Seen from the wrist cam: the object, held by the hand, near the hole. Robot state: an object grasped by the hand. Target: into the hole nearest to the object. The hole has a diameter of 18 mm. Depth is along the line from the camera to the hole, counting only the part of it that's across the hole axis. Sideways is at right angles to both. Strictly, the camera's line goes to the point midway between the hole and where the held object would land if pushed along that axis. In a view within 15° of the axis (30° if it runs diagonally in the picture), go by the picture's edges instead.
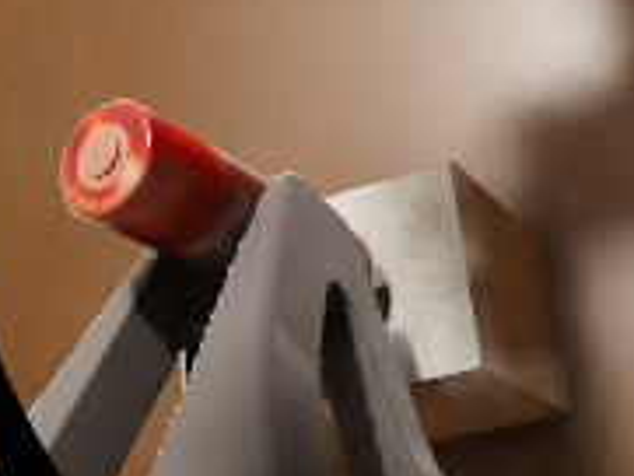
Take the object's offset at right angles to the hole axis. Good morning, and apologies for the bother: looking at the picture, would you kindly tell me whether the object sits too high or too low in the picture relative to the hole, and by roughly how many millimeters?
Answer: Too high, by 3.9 mm

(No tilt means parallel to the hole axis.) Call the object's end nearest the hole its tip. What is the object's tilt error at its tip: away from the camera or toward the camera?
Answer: The tip is off by 4° toward the camera.
